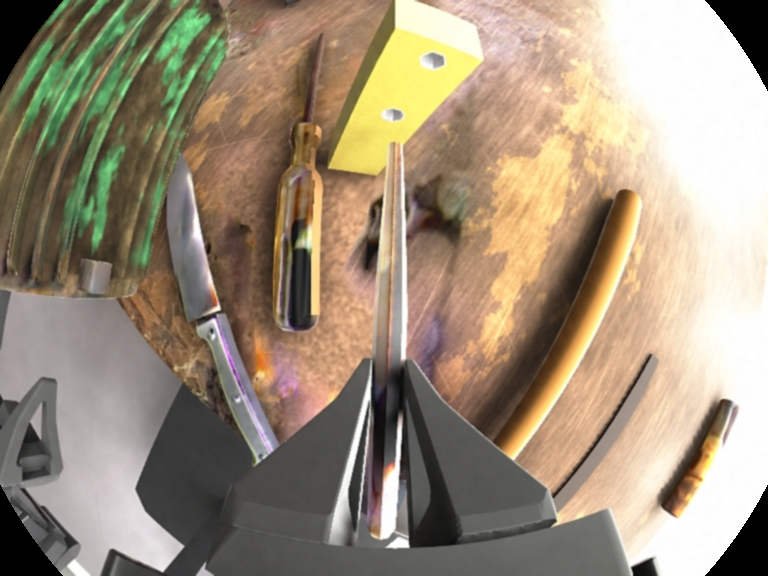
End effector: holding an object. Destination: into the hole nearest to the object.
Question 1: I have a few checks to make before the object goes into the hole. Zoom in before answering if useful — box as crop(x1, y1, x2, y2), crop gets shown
crop(320, 60, 480, 220)
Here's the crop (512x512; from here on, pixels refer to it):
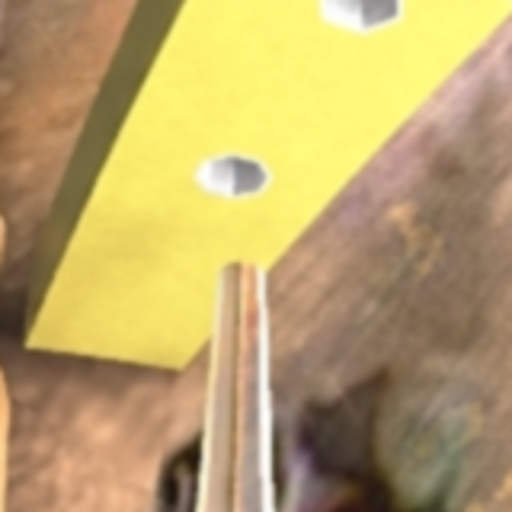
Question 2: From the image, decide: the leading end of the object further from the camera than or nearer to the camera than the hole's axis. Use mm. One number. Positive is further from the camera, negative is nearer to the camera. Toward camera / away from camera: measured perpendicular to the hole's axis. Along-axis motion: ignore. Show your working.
Leading end at (241, 272), hole at (233, 176)
Gap along the axis ≈ 18.2 mm
Pushed straight in, it lands at (243, 166)
Its miss has a component of 10.2 px nearer to the camera
Scale that way ≈ 4.04 px/mm
Offset = 10.2 / 4.04 = 2.5 mm
=> -2.5
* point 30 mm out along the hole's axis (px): (228, 357)
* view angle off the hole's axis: 53 degrees
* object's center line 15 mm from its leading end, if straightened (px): (239, 371)
